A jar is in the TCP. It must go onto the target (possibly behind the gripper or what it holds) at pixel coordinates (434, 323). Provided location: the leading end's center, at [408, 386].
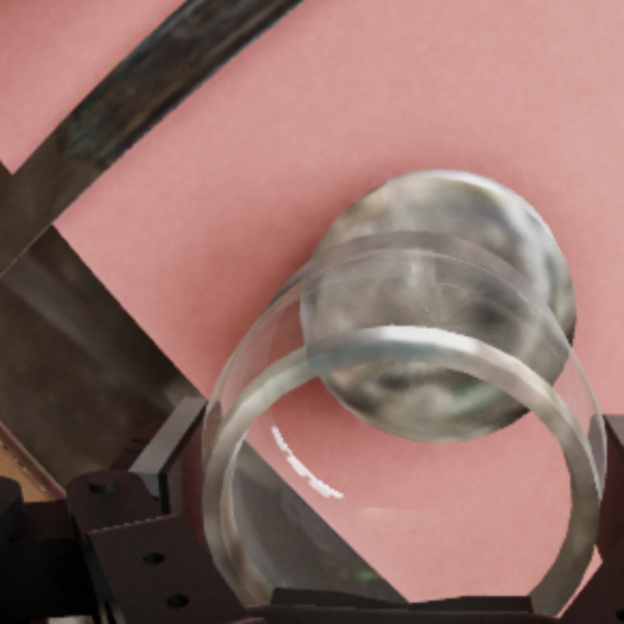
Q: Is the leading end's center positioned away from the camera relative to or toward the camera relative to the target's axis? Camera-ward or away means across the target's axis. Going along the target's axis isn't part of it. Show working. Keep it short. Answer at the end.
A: Leading end at [408, 386], target at [434, 323]
Gap along the axis ≈ 10.2 mm
Pushed straight on, it lands at [412, 371]
Its miss has a component of 51.1 px away from the camera
Scale that way ≈ 3.83 px/mm
Offset = 51.1 / 3.83 = 13.3 mm
Final answer: Away
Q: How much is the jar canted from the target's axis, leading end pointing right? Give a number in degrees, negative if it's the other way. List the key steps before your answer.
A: Leading end at [408, 386]
50 mm back along its center line: [401, 492]
If it were straight, that would be at [383, 495]
The difference has a component of 17.4 px right
At about 5.68 px/mm, that's 17.4 / 5.68 = 3.1 mm
Its tail end leans asin(3.1 / 50) = 4° that way, so its leading end points left
Final answer: -4
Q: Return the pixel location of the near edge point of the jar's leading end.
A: [438, 240]
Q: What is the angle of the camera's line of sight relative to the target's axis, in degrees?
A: 18
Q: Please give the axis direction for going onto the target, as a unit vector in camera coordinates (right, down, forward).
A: [0.05, -0.32, 0.95]
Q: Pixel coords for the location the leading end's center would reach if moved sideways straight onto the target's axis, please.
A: [432, 337]
